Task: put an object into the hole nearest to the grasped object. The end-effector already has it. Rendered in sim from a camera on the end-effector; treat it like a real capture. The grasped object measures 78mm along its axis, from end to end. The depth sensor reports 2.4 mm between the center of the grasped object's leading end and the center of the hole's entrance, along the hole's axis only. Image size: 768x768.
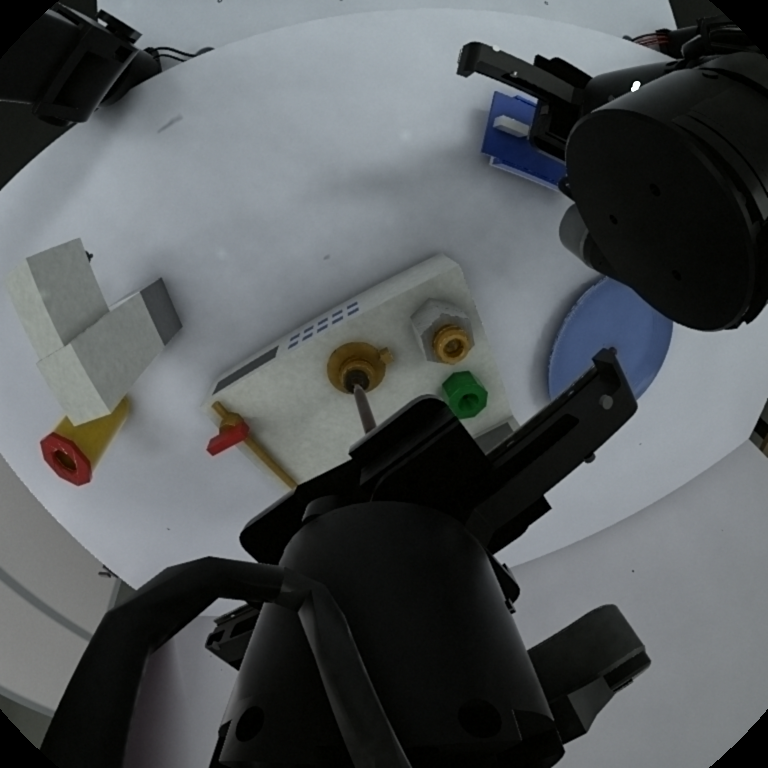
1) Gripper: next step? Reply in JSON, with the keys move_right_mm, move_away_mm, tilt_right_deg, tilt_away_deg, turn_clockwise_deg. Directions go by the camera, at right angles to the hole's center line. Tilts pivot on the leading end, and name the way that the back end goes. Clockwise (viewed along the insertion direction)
{"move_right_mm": 0.0, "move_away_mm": -0.5, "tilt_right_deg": -5, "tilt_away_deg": 5, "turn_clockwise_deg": 0}
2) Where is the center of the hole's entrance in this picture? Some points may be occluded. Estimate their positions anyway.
(356, 384)
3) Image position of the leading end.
(357, 386)
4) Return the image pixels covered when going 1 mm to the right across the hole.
1.4
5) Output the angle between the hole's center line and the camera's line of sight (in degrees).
32.0°
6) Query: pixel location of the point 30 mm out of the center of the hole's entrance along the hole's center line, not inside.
(360, 409)
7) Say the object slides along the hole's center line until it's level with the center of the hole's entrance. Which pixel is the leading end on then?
(356, 384)
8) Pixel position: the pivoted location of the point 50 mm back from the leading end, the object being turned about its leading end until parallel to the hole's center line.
(363, 433)
